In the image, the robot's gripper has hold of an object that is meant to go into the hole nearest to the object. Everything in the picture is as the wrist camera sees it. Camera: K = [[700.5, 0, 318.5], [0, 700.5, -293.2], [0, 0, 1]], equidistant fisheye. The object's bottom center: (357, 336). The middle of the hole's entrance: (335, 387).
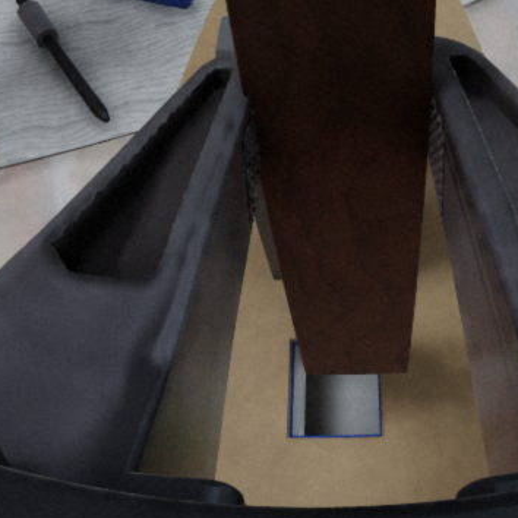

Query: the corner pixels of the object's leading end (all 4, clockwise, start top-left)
(311, 298), (403, 296), (406, 374), (307, 375)

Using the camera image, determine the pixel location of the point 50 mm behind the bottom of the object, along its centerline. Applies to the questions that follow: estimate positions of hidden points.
(351, 239)

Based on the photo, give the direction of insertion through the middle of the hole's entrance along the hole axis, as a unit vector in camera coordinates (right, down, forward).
[0.07, 0.93, 0.36]

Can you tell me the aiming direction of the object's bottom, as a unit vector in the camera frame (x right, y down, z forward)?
[0.06, 0.96, 0.29]

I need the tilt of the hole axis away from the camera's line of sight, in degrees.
13°

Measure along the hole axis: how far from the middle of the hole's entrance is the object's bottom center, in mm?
Hard to tell when looking along the axis: about 21 to 44 mm. A side view would help.

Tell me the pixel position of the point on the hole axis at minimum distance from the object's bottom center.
(325, 354)

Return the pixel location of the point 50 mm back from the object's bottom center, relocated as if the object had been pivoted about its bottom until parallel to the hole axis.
(347, 258)

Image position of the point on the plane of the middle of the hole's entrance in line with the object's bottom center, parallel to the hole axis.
(361, 371)

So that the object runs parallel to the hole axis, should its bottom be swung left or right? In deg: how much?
right, 1°

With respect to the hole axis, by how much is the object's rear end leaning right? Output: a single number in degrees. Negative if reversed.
1

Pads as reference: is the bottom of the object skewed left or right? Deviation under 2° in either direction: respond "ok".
ok

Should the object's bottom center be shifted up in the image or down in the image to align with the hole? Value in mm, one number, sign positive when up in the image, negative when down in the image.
-5

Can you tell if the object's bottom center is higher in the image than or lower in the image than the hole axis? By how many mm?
higher, 5 mm

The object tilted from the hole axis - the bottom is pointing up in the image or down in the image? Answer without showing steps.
down

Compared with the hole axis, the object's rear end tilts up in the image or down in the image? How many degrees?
up, 5°

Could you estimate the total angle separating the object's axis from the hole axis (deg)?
5°
